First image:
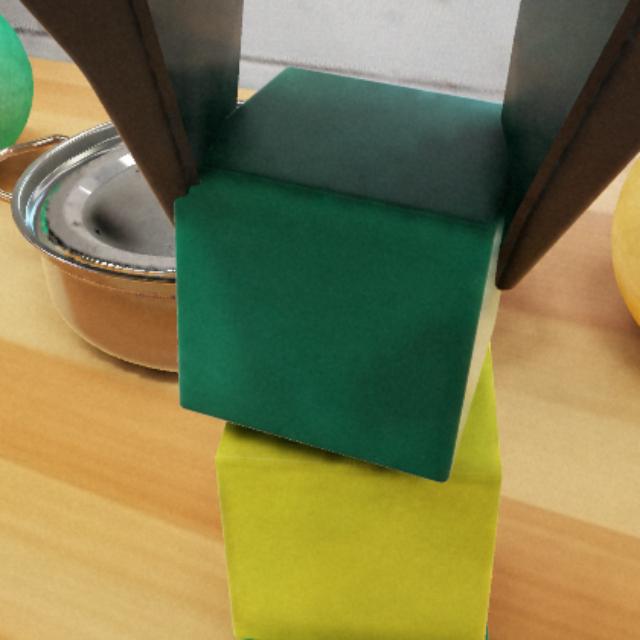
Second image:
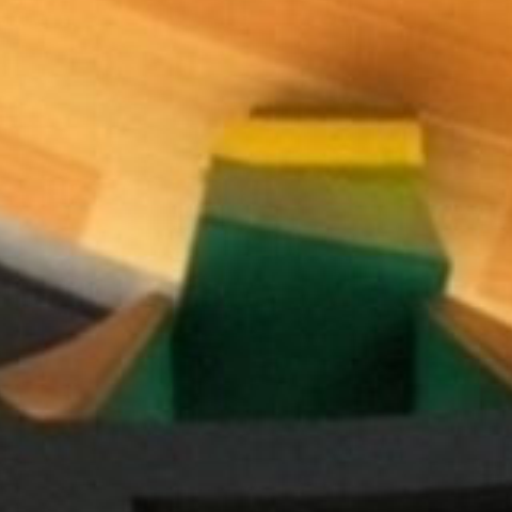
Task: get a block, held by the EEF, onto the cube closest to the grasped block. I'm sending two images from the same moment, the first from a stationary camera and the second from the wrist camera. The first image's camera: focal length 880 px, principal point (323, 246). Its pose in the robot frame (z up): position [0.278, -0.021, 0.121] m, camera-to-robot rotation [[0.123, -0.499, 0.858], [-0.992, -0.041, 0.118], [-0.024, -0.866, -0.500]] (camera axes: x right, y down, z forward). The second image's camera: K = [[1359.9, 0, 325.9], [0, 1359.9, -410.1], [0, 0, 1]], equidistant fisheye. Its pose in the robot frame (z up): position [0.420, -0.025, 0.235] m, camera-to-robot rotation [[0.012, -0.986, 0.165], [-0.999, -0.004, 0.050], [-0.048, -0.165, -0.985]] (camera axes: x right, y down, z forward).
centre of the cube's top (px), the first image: (365, 376)
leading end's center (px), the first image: (348, 365)
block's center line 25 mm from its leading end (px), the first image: (368, 167)
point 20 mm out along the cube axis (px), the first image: (365, 224)
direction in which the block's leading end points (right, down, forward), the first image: [-0.06, 0.86, 0.51]
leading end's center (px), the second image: (295, 273)
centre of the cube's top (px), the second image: (310, 268)
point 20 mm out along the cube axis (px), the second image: (300, 320)
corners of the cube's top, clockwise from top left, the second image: (198, 161), (423, 164), (421, 367), (201, 362)
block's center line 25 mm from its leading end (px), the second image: (299, 342)
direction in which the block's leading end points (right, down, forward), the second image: [-0.04, 0.17, 0.99]
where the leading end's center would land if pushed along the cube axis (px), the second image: (296, 269)
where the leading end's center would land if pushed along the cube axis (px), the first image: (348, 376)
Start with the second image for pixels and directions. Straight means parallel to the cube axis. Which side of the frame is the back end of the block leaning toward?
Right
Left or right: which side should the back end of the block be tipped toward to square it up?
Left
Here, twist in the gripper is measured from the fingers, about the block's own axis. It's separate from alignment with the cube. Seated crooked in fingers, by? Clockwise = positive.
+13°
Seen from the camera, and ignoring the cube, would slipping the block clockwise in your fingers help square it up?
No
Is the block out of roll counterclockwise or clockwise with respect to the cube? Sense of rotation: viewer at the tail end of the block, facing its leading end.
clockwise
